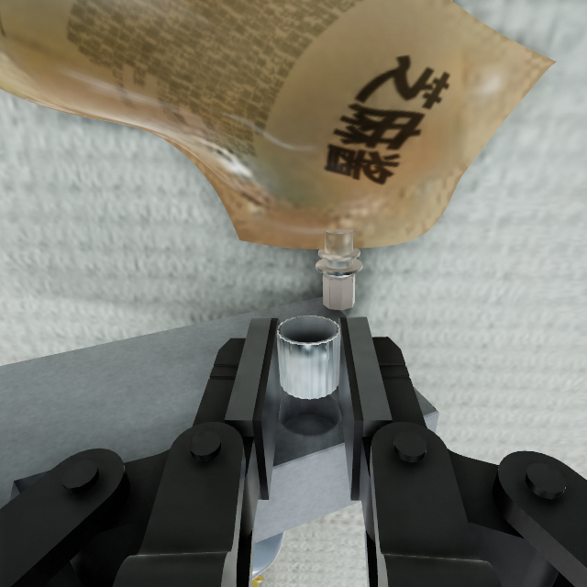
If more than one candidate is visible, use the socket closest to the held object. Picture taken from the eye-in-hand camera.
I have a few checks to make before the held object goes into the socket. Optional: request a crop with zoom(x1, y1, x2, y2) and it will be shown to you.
zoom(210, 300, 400, 490)
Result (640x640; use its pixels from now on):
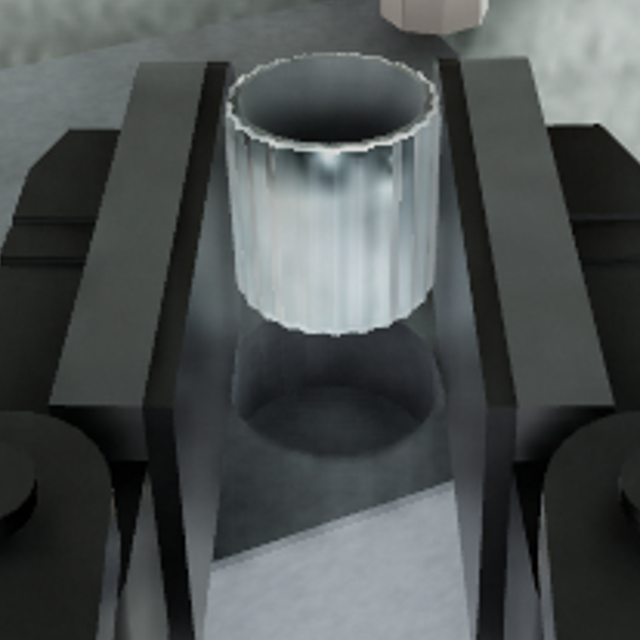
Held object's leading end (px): (335, 280)
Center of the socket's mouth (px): (333, 375)
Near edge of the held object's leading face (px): (335, 342)
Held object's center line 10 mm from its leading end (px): (333, 167)
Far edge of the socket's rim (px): (333, 303)
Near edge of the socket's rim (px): (333, 458)
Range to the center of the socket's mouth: 11.9 cm
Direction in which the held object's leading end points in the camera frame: [0.03, 0.92, 0.39]
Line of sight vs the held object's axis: 55 deg
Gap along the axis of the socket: 9.8 mm
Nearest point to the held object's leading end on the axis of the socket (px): (333, 281)
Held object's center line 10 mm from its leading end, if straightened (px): (335, 175)
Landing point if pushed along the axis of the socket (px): (335, 375)
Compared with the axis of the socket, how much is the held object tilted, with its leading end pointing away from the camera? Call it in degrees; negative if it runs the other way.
-6
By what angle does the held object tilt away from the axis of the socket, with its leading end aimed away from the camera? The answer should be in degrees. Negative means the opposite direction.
-6
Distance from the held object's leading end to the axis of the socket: 0.2 mm
